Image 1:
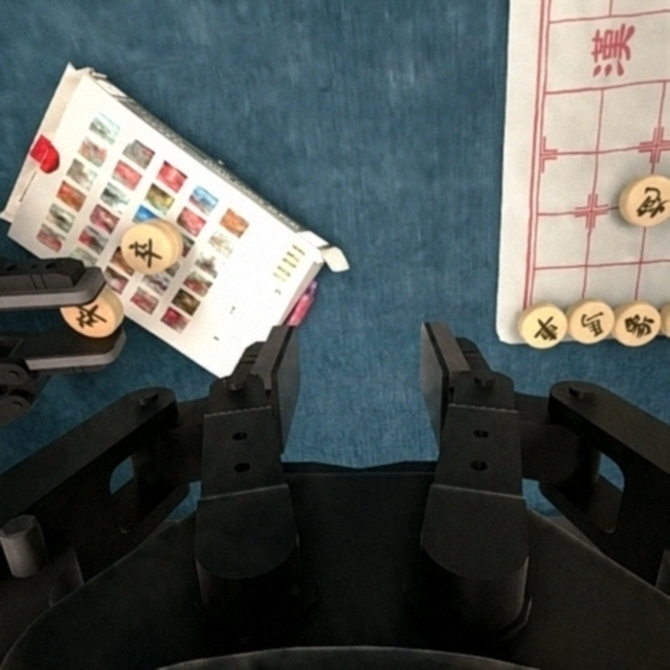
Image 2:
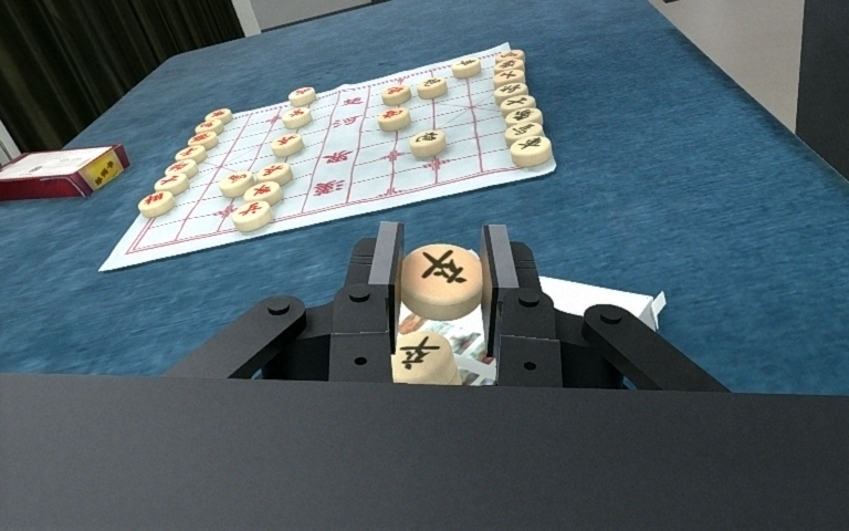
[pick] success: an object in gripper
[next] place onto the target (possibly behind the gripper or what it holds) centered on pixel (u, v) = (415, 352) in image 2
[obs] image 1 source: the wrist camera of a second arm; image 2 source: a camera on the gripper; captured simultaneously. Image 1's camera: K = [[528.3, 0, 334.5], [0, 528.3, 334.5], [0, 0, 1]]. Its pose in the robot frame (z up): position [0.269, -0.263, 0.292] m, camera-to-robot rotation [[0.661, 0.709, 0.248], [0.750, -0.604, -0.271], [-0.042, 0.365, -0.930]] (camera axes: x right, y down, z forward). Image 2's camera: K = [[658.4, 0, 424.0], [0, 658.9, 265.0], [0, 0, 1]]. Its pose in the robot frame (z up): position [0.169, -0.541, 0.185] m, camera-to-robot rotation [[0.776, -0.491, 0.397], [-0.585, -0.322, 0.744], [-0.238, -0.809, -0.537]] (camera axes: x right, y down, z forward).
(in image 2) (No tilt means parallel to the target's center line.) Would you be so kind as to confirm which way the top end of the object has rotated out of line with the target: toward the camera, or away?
Toward
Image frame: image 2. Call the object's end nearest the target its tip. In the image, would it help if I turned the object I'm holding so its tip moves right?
Yes
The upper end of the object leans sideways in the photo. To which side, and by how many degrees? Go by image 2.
Right, 13°
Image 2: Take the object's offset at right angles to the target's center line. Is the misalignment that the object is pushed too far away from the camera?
No
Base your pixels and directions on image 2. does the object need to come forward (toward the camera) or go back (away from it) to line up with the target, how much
back, 16 mm
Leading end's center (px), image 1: (98, 303)
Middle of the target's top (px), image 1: (145, 250)
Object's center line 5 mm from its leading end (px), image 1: (92, 309)
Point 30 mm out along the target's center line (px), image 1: (119, 265)
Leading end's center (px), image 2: (440, 293)
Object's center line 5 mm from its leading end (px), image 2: (441, 281)
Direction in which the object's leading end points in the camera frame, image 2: [-0.01, 0.75, 0.66]
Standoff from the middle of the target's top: 32 mm
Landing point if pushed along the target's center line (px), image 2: (462, 369)
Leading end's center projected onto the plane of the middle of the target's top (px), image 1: (127, 283)
